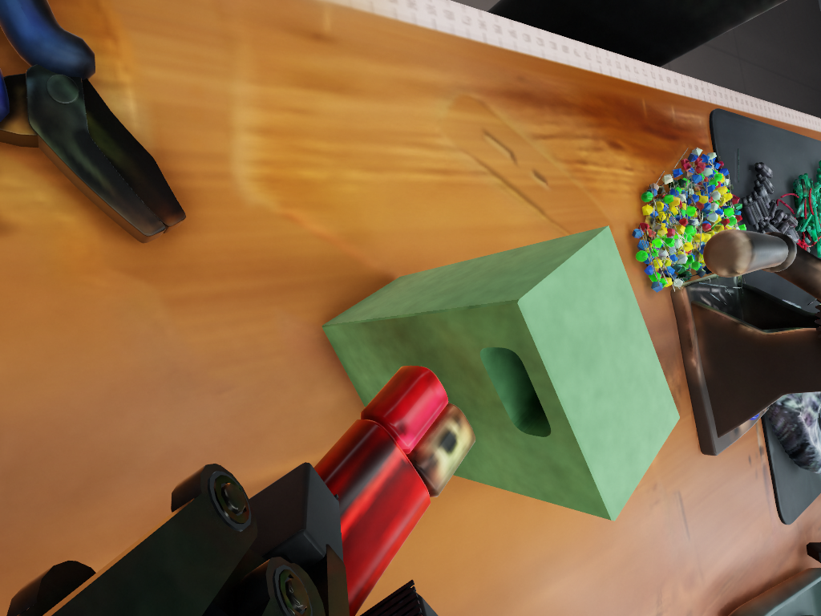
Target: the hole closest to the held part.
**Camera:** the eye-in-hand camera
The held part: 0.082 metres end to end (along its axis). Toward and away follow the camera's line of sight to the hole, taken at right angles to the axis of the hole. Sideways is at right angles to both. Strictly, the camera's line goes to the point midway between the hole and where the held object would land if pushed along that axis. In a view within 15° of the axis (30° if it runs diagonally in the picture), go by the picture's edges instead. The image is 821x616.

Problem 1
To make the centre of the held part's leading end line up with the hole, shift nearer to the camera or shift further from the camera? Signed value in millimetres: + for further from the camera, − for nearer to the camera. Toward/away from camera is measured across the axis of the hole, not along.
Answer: -4.4

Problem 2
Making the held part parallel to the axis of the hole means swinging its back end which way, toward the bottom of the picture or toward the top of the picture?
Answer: up

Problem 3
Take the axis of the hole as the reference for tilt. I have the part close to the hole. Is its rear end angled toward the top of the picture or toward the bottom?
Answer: Bottom
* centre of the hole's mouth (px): [515, 392]
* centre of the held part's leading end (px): [442, 400]
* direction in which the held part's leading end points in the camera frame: [0.57, -0.57, 0.59]

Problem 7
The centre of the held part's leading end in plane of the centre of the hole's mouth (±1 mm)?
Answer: no
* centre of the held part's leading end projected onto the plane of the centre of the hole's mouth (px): [476, 369]
